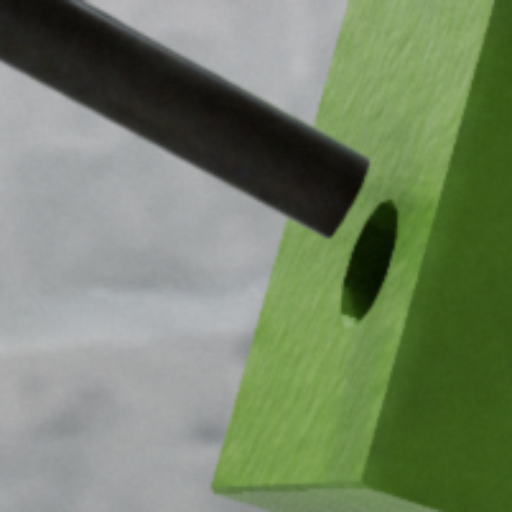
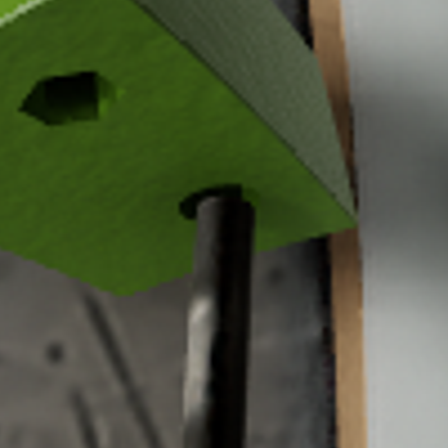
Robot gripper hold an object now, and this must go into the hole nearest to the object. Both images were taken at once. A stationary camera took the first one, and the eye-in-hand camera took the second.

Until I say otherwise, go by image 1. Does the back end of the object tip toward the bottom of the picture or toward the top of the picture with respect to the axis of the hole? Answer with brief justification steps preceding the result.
Leading end at [348, 199]
20 mm back along its center line: [109, 67]
If it were straight, that would be at [98, 108]
The difference has a component of 42.3 px toward the top of the picture
At about 13.81 px/mm, that's 42.3 / 13.81 = 3.1 mm
Its back end leans asin(3.1 / 20) = 9° that way, so its leading end points toward the bottom of the picture
=> up
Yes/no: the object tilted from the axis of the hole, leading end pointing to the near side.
yes
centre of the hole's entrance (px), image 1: [368, 263]
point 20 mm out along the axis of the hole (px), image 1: [122, 176]
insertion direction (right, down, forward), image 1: [0.88, 0.27, 0.40]
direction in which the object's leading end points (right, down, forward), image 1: [0.86, 0.44, 0.26]
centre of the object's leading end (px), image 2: [225, 211]
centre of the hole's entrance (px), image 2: [220, 204]
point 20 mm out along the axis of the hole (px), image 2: [244, 340]
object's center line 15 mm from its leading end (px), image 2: [220, 312]
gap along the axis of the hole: 3.5 mm
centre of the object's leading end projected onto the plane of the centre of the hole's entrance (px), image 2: [221, 188]
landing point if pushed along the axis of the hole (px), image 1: [390, 214]
